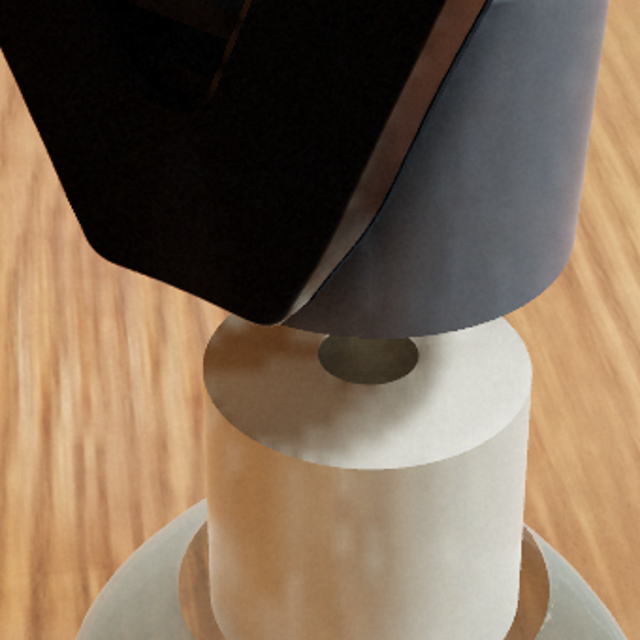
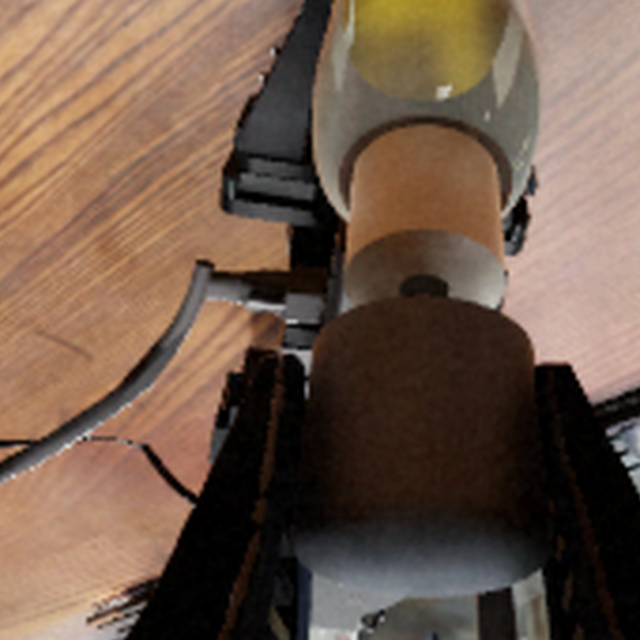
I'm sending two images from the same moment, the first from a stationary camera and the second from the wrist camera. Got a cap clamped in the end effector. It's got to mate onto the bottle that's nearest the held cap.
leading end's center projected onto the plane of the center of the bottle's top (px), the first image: (360, 352)
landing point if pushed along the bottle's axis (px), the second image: (423, 287)
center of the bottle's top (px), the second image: (424, 289)
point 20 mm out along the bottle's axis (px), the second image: (423, 404)
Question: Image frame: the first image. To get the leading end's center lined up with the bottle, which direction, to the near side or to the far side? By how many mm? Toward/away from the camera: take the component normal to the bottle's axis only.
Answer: 0 mm
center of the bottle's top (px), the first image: (368, 354)
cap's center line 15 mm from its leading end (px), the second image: (422, 464)
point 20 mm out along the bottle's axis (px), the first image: (371, 130)
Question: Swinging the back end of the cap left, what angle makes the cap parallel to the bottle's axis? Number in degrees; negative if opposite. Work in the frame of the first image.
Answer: 3
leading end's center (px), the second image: (423, 360)
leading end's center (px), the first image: (362, 207)
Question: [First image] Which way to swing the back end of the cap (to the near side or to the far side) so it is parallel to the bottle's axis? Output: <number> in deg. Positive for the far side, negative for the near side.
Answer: 1
